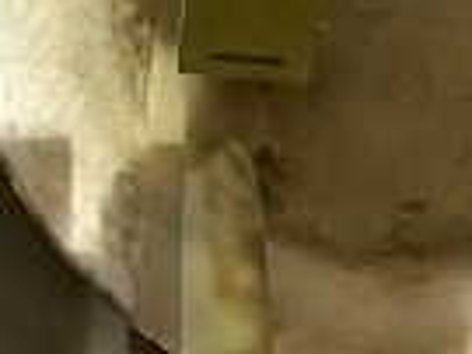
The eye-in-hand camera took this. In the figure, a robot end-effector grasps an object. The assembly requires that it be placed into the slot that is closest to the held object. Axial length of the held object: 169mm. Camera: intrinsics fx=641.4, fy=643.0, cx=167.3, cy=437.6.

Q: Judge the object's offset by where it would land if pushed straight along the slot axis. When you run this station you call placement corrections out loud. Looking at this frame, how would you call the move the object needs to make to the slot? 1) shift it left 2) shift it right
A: 2
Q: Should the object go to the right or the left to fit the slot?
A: It should go to the right.
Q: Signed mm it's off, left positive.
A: 6.5 mm
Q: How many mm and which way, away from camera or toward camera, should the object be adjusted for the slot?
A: 1.5 mm toward the camera.
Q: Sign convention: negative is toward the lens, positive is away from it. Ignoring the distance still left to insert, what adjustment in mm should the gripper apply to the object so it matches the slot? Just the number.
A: -1.5
